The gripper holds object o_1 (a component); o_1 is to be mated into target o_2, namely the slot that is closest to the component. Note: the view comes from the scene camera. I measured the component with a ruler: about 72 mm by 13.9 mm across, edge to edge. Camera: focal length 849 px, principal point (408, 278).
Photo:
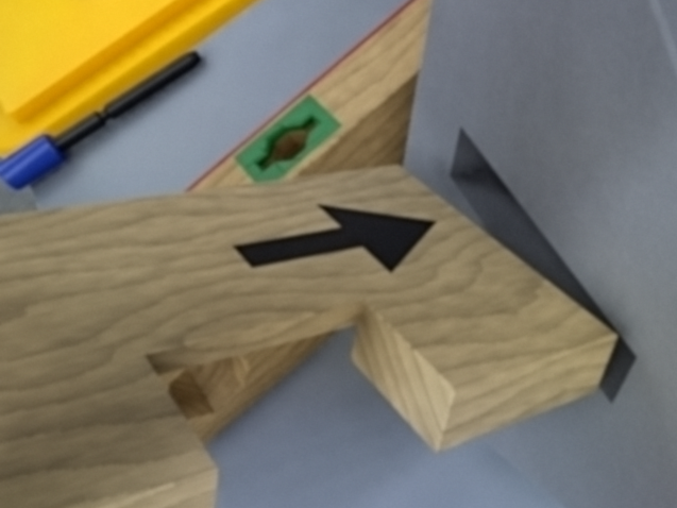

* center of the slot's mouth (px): (529, 253)
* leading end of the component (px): (487, 266)
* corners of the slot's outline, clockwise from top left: (460, 125), (637, 357), (611, 404), (449, 175)
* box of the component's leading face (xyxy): [387, 163, 619, 392]
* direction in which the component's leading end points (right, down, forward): [0.80, -0.18, 0.58]
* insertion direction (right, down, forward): [0.90, -0.22, 0.38]
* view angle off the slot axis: 59°
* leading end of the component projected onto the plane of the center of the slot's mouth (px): (530, 255)
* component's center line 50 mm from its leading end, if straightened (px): (264, 321)

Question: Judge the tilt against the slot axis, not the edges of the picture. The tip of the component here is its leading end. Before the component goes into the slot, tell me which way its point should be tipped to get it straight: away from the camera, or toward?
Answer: Toward

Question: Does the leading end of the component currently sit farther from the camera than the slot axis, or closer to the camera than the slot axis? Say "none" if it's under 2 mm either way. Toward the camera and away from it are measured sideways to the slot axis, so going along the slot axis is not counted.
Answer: none

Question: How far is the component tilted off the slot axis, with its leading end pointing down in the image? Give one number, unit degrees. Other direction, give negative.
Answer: 1

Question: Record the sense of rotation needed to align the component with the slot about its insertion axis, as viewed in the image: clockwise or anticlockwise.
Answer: clockwise

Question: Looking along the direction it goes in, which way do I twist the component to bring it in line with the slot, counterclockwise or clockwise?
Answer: Twist it 11° clockwise.
